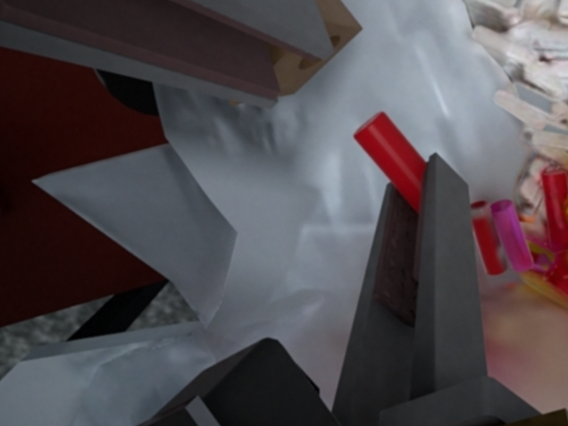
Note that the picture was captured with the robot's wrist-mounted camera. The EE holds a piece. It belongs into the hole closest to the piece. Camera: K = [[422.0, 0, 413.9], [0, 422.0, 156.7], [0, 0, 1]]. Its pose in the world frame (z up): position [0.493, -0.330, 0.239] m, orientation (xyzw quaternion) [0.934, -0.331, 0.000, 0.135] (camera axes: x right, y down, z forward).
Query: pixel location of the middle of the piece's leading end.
x=367, y=122
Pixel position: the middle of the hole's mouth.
x=319, y=52
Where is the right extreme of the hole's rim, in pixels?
x=340, y=36
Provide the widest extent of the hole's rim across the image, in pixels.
52 px
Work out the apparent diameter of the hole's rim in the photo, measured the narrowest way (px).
15 px
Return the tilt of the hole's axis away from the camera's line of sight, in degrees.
74.4°
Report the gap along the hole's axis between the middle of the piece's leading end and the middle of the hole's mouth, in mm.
33.2 mm
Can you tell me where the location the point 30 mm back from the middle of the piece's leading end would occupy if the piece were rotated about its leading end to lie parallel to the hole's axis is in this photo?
x=418, y=186
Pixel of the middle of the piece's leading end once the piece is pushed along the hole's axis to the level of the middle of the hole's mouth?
x=309, y=51
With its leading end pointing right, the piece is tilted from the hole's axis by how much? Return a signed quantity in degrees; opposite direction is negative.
-1.3
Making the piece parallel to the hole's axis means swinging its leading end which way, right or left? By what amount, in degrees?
Right, 1.3°
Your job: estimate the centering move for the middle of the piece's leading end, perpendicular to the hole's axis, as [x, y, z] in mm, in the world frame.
[1.4, -2.0, -9.4]
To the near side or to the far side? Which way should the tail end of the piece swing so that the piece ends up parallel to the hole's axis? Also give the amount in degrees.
Near side, 10.9°
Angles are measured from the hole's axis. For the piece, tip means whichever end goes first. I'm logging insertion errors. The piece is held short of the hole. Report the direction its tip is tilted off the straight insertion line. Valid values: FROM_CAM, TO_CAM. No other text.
TO_CAM
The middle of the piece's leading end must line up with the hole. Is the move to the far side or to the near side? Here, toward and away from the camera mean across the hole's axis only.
Far side
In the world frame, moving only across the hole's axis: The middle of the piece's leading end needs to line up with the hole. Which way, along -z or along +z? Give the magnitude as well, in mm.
-z, 9.4 mm
